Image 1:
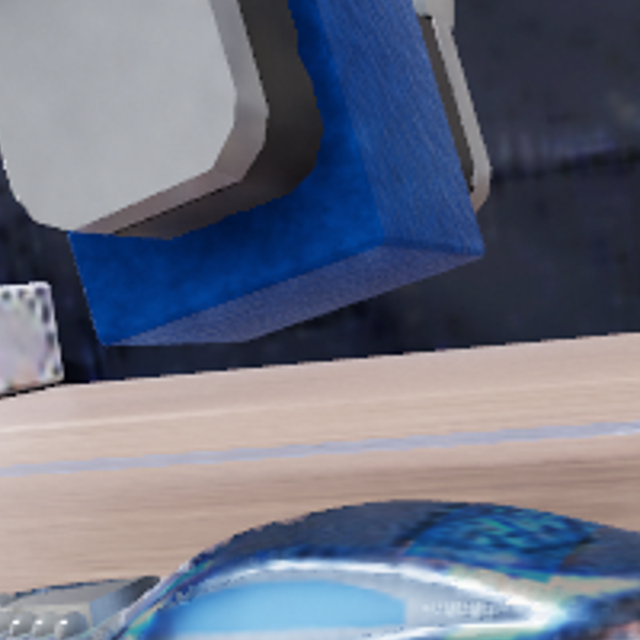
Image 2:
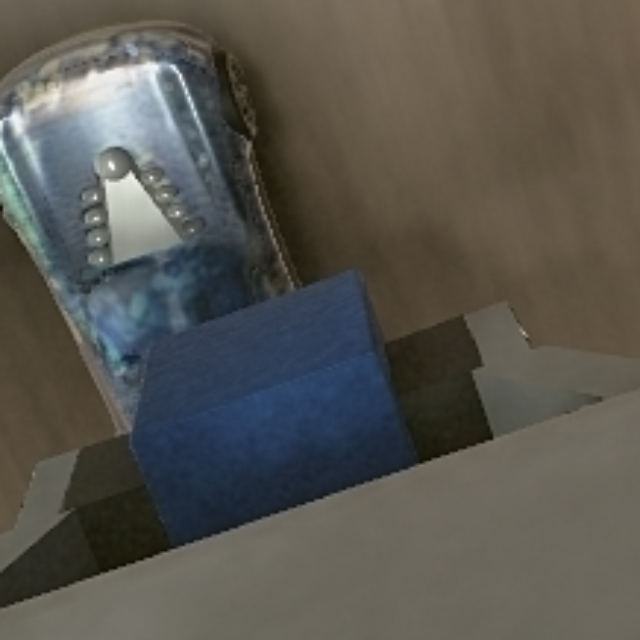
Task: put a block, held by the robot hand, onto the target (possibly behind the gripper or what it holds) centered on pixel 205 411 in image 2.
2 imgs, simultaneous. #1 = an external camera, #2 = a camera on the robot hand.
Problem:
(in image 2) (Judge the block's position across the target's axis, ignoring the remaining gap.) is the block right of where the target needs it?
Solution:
yes

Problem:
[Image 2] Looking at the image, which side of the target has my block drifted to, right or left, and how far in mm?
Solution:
Right, 10.2 mm

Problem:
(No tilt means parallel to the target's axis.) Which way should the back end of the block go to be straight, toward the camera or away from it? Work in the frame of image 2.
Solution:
Away from the camera, by 13°.

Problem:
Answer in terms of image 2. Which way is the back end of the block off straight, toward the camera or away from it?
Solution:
Toward the camera, by 13°.

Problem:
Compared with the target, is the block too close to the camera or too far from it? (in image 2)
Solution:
Too close

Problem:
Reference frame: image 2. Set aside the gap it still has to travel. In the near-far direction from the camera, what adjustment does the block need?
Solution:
Move it farther from the camera.
